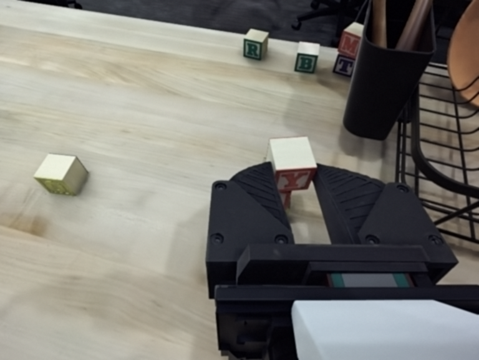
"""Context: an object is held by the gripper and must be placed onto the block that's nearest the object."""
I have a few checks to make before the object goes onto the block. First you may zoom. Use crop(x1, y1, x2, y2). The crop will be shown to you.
crop(230, 120, 350, 240)
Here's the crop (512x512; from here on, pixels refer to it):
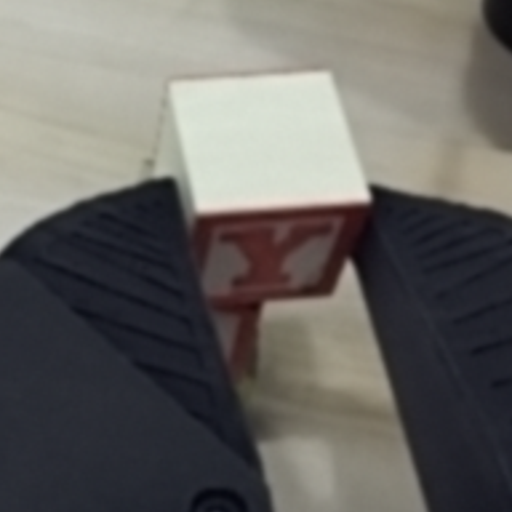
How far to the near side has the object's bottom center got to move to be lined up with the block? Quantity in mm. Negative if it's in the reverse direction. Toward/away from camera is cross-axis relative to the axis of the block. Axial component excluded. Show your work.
Bottom at (238, 236), block at (200, 231)
Gap along the axis ≈ 4.2 mm
Pushed straight on, it lands at (235, 248)
Its miss has a component of 9.6 px to the near side
Scale that way ≈ 4.16 px/mm
Offset = 9.6 / 4.16 = 2.3 mm
Answer: -2.3
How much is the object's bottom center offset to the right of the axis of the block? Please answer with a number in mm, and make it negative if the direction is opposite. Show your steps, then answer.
Bottom at (238, 236), block at (200, 231)
Gap along the axis ≈ 4.2 mm
Pushed straight on, it lands at (235, 248)
Its miss has a component of 38.3 px right
Scale that way ≈ 5.22 px/mm
Offset = 38.3 / 5.22 = 7.3 mm
Answer: 7.3
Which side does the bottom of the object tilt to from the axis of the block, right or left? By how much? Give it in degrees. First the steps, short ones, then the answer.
Bottom at (238, 236)
20 mm back along its center line: (257, 171)
If it were straight, that would be at (254, 169)
The difference has a component of 2.5 px right
At about 5.76 px/mm, that's 2.5 / 5.76 = 0.4 mm
Its rear end leans asin(0.4 / 20) = 1° that way, so its bottom points left
Answer: 1° left
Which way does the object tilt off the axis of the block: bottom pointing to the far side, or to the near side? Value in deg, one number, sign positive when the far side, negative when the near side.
1
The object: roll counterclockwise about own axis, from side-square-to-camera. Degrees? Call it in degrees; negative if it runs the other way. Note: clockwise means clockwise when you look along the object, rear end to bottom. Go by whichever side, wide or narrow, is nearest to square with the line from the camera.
24
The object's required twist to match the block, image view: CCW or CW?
CW
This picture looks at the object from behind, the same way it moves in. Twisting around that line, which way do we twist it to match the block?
Clockwise.
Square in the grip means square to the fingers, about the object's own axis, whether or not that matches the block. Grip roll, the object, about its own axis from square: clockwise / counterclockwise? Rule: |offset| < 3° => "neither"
counterclockwise
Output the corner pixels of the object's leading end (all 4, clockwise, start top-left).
(150, 178), (296, 168), (332, 297), (176, 309)
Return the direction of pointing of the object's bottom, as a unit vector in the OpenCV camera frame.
[-0.02, 0.56, 0.83]
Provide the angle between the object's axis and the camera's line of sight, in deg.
36
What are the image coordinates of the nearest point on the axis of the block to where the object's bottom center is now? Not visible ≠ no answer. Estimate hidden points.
(202, 218)
